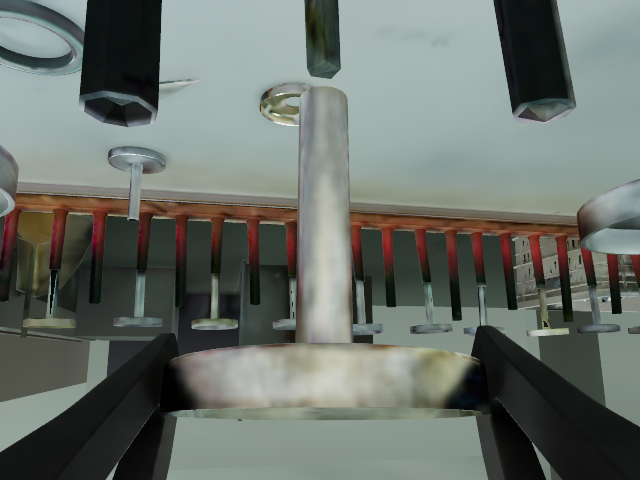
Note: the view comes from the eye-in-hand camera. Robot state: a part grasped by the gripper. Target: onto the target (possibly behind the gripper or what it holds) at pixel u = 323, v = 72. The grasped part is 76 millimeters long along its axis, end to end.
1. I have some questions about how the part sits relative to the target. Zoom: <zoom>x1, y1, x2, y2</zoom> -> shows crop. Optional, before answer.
<zoom>190, 50, 430, 290</zoom>
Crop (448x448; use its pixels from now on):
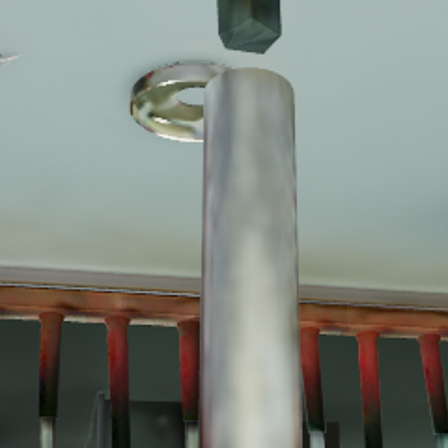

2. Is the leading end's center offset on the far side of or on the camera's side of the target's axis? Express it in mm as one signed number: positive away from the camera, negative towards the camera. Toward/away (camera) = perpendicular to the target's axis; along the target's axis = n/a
-2.1

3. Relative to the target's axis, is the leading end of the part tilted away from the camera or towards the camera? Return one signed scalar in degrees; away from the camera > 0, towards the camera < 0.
8

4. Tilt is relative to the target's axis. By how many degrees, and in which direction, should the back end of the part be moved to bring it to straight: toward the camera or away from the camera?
8°, away from the camera

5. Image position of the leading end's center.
(249, 95)

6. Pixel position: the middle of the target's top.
(249, 41)

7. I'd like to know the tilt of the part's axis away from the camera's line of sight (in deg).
55 degrees

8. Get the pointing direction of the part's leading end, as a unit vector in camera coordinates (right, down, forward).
[0.00, -0.94, 0.35]

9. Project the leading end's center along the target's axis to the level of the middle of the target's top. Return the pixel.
(248, 33)

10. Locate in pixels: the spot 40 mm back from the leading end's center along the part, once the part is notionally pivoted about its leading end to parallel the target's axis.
(250, 383)
